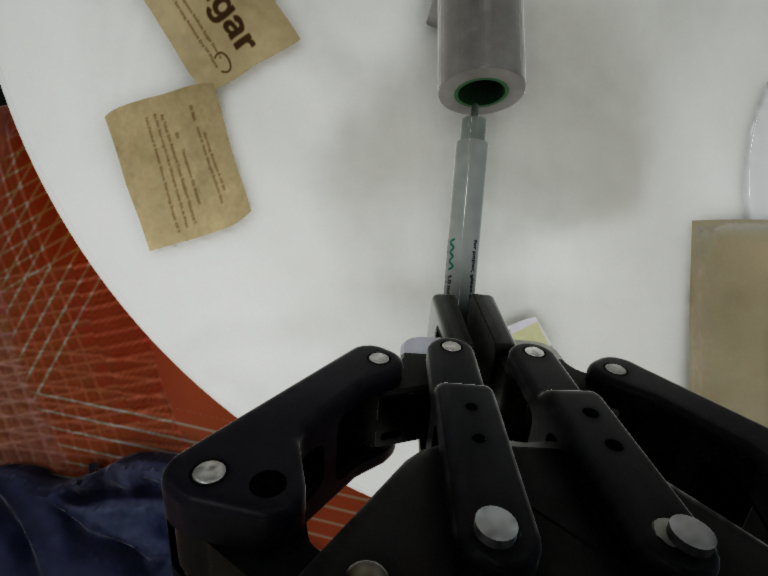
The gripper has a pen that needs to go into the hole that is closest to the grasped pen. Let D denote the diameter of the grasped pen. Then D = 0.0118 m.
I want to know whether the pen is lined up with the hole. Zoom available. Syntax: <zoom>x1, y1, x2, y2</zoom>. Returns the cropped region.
<zoom>400, 40, 590, 230</zoom>
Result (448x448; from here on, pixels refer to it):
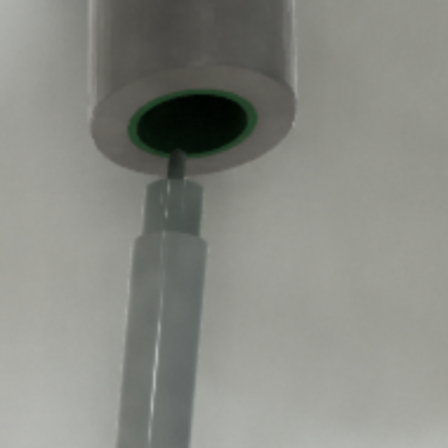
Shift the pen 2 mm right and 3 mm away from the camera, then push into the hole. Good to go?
Not yet. That move goes the wrong way. Swing the pen's tail end 6° right and 4° toward the camera, pivoting on its leading end. Shift the pen 2 mm right and 3 mm toward the camera. Then guide it straight in.
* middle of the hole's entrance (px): (191,125)
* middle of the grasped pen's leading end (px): (178,150)
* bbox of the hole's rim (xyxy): [136, 94, 247, 154]
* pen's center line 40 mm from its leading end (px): (156,403)
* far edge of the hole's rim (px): (191,154)
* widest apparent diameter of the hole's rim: 112 px
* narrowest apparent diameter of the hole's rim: 59 px
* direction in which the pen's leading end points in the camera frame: [0.10, -0.99, 0.07]
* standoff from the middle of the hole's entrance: 2 mm
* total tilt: 7°
